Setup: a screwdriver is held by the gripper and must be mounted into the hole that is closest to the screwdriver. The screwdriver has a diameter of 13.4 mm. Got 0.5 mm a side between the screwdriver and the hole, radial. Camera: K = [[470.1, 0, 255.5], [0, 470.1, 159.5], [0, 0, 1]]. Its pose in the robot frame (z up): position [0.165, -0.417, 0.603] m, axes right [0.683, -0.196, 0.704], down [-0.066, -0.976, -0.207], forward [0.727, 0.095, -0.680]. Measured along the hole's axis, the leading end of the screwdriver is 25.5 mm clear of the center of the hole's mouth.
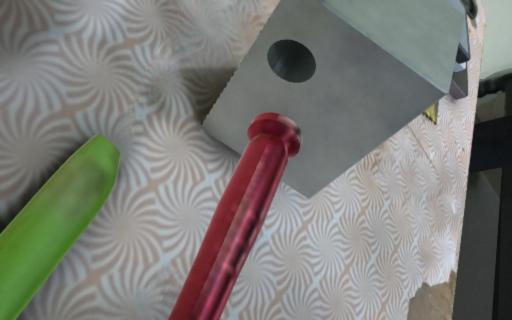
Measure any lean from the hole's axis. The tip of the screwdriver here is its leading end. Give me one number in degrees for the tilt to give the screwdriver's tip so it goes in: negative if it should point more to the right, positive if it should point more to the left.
-2°

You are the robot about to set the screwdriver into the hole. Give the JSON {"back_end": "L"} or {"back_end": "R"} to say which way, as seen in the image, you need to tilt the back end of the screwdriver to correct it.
{"back_end": "L"}

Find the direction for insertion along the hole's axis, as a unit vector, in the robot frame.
[0.74, 0.67, 0.00]

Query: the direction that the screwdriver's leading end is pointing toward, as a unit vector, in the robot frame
[0.73, 0.68, -0.07]

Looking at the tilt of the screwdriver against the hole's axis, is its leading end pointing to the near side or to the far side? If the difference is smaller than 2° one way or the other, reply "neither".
Far side

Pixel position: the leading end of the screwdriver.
(277, 131)

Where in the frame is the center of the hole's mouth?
(291, 61)

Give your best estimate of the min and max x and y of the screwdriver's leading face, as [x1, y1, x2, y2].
[251, 109, 303, 150]

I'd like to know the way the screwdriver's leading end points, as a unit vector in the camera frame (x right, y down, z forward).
[0.32, -0.70, 0.64]

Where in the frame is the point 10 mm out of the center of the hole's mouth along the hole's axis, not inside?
(279, 83)

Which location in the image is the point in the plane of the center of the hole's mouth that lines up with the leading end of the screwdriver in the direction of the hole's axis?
(308, 70)

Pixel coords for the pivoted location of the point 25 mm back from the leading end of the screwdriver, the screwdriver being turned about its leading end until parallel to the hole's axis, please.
(237, 208)
